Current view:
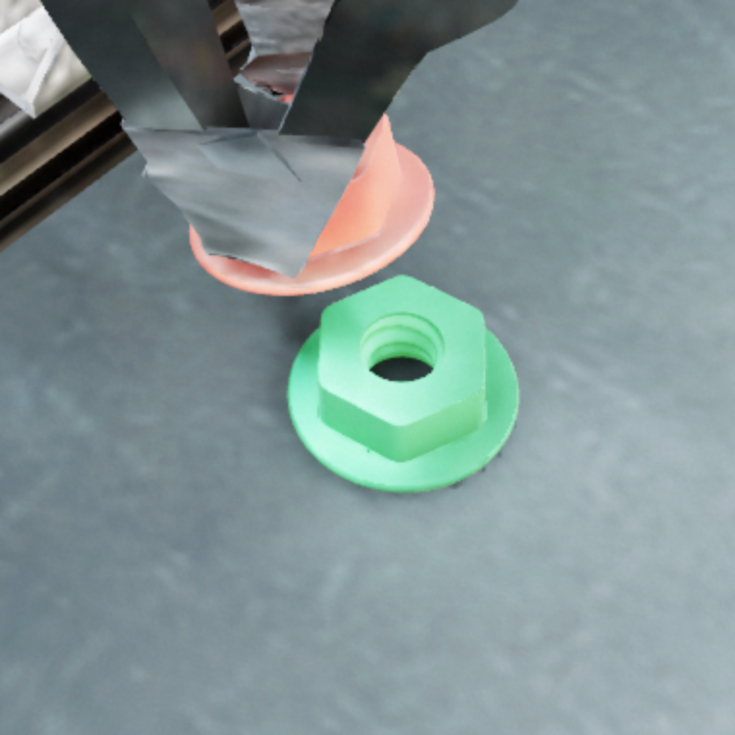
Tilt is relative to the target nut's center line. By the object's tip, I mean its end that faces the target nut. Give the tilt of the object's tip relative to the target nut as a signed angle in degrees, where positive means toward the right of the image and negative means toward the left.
+8.9°
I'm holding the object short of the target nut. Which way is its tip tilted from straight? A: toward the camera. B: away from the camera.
A
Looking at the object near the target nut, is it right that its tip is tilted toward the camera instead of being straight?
Yes
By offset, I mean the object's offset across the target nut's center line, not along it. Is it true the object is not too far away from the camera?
No
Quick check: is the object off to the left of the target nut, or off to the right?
It's off to the left.
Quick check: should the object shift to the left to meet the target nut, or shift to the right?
It should shift to the right.
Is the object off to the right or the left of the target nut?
It's off to the left.
